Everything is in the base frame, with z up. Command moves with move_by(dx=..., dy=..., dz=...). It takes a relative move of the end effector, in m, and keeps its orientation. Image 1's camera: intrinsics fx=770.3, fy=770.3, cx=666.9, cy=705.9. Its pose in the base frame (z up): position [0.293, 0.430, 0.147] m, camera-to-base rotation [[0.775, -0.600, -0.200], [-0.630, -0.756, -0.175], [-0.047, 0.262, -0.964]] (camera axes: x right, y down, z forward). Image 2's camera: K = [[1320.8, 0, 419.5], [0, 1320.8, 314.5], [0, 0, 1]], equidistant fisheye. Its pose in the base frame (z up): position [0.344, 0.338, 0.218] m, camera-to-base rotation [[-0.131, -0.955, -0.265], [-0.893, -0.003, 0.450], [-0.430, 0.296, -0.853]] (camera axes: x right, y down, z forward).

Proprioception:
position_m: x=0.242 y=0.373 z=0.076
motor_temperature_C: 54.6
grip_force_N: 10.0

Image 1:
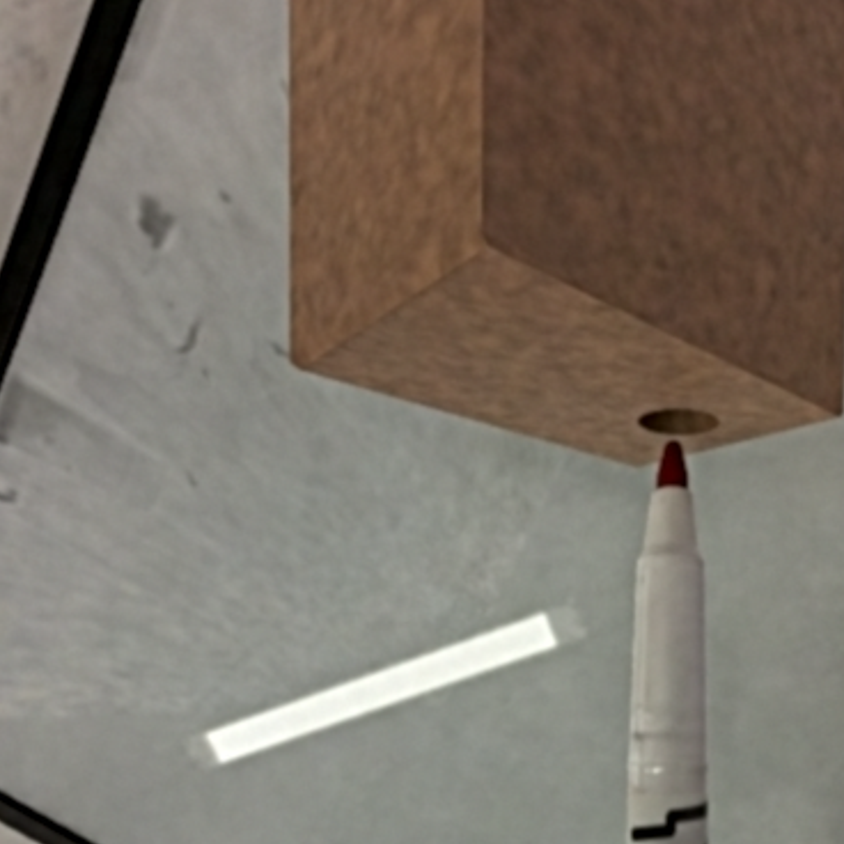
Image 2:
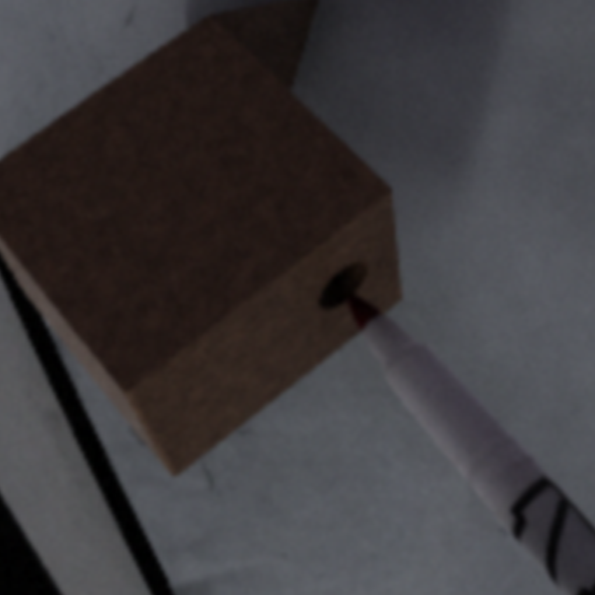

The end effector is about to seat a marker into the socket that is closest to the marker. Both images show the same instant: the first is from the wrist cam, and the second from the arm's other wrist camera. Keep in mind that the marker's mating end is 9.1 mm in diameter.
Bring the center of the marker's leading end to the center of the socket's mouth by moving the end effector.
move_by(dx=0.002, dy=0.001, dz=0.000)
